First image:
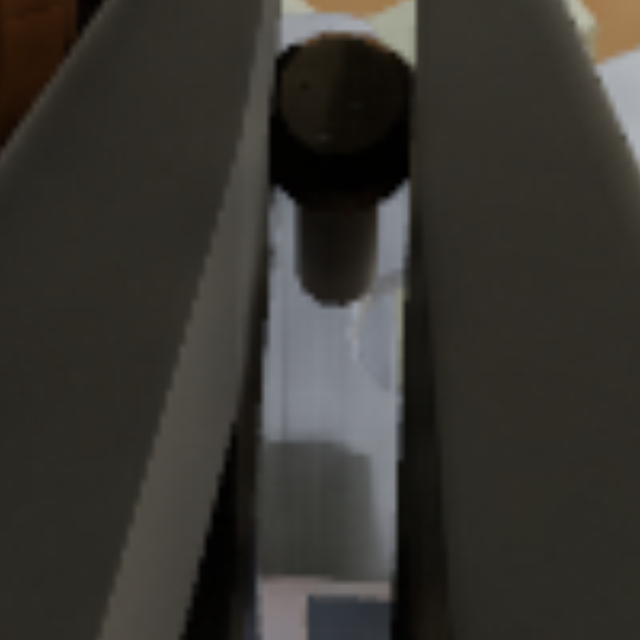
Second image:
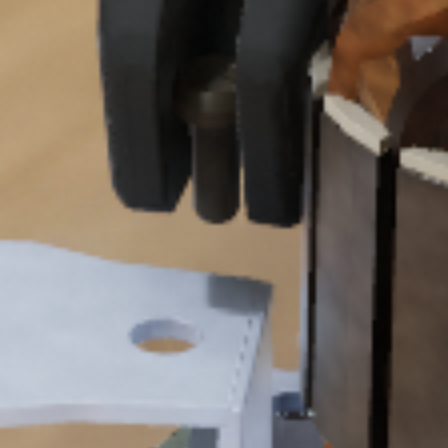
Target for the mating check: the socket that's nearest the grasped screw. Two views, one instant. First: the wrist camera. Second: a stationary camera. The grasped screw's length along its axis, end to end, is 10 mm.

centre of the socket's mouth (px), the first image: (414, 330)
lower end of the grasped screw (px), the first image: (336, 273)
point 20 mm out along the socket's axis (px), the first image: (419, 35)
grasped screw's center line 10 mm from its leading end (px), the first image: (340, 92)
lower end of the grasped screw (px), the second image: (217, 213)
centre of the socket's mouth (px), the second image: (165, 335)
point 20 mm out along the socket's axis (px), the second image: (170, 36)
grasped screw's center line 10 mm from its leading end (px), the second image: (214, 72)
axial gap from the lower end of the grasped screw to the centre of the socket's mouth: 7.7 mm
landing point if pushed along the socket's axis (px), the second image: (214, 326)
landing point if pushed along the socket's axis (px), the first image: (338, 378)

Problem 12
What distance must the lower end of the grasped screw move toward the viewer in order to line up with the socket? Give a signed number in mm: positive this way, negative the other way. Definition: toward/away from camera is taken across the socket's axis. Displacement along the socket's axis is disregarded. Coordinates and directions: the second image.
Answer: 1.1

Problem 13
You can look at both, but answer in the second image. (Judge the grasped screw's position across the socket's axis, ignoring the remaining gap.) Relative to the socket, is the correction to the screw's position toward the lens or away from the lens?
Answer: Toward the lens

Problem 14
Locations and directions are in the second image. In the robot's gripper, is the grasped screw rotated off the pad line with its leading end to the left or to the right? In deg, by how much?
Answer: 0°

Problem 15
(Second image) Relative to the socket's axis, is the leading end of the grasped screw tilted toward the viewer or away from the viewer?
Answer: away

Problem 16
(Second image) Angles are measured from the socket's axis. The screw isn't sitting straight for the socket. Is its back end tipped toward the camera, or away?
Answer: Toward

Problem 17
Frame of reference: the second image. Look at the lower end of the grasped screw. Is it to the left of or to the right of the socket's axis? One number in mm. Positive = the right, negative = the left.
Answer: 2.9

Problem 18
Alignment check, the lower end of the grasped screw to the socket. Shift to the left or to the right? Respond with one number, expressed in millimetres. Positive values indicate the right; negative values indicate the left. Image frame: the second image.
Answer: -2.9
